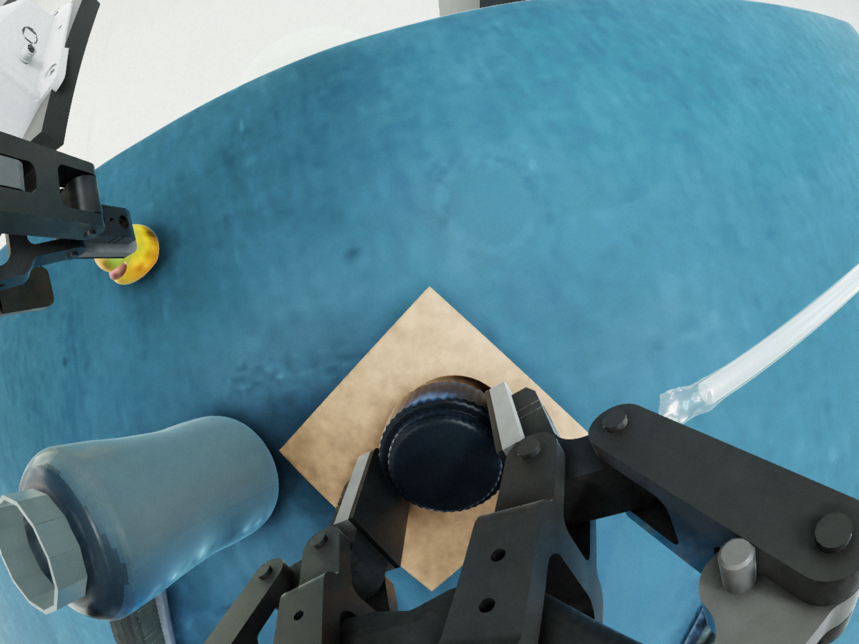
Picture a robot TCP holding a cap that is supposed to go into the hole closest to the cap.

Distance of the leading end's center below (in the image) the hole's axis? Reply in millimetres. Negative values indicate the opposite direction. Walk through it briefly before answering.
Leading end at (447, 437), hole at (453, 434)
Gap along the axis ≈ 8.7 mm
Pushed straight in, it lands at (448, 433)
Its miss has a component of 0.8 px toward the top of the picture
Scale that way ≈ 2.72 px/mm
Offset = 0.8 / 2.72 = 0.3 mm
Answer: -0.3
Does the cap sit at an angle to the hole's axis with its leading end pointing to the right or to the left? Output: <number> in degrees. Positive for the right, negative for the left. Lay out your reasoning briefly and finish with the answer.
Leading end at (447, 437)
20 mm back along its center line: (443, 469)
If it were straight, that would be at (444, 449)
The difference has a component of 0.8 px to the left
At about 3.42 px/mm, that's 0.8 / 3.42 = 0.2 mm
Its tail end leans asin(0.2 / 20) = 1° that way, so its leading end points to the right
Answer: 1
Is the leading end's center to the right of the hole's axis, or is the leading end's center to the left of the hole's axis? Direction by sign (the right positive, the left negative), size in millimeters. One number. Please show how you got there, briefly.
Leading end at (447, 437), hole at (453, 434)
Gap along the axis ≈ 8.7 mm
Pushed straight in, it lands at (448, 433)
Its miss has a component of 5.0 px to the left
Scale that way ≈ 2.79 px/mm
Offset = 5.0 / 2.79 = 1.8 mm
Answer: -1.8
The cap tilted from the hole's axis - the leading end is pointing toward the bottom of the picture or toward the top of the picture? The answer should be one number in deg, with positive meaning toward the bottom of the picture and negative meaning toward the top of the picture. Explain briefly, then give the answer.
Leading end at (447, 437)
20 mm back along its center line: (443, 469)
If it were straight, that would be at (444, 449)
The difference has a component of 20.0 px toward the bottom of the picture
At about 3.28 px/mm, that's 20.0 / 3.28 = 6.1 mm
Its tail end leans asin(6.1 / 20) = 18° that way, so its leading end points toward the top of the picture
Answer: -18
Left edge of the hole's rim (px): (394, 433)
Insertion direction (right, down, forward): [0.08, 0.10, 0.99]
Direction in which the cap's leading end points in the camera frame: [0.09, -0.21, 0.97]
